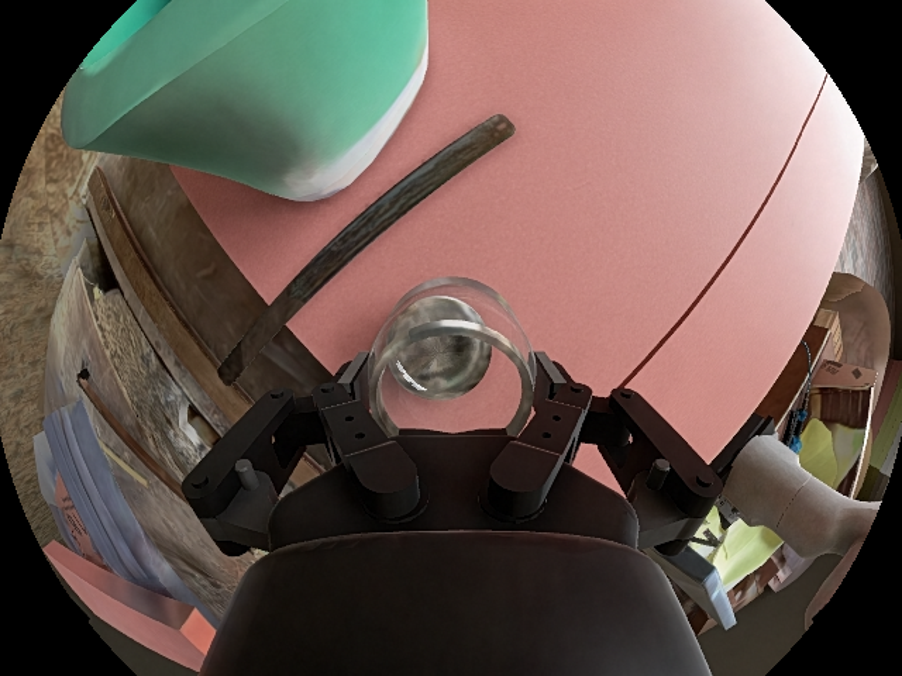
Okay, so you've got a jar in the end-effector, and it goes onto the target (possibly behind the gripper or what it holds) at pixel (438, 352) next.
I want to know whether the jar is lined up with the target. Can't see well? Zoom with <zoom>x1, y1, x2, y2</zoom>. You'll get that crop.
<zoom>390, 240, 560, 410</zoom>
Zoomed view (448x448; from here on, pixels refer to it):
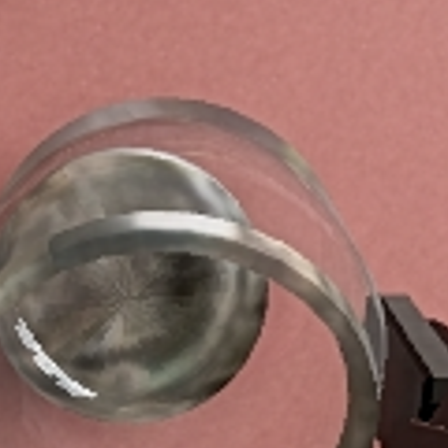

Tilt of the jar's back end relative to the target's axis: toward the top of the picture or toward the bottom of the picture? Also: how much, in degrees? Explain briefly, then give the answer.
Leading end at (164, 268)
50 mm back along its center line: (161, 390)
If it were straight, that would be at (171, 335)
The difference has a component of 56.5 px toward the bottom of the picture
At about 5.93 px/mm, that's 56.5 / 5.93 = 9.5 mm
Its back end leans asin(9.5 / 50) = 11° that way, so its leading end points toward the top of the picture
So: down, 11°

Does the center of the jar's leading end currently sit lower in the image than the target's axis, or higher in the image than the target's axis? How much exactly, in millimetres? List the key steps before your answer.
Leading end at (164, 268), target at (126, 298)
Gap along the axis ≈ 19.8 mm
Pushed straight on, it lands at (162, 250)
Its miss has a component of 47.8 px toward the top of the picture
Scale that way ≈ 4.06 px/mm
Offset = 47.8 / 4.06 = 11.8 mm
So: higher, 11.8 mm

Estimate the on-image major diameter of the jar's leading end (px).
330 px

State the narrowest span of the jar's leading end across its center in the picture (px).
301 px

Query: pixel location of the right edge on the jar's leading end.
(329, 269)

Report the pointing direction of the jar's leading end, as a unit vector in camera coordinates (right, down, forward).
[0.01, -0.38, 0.92]
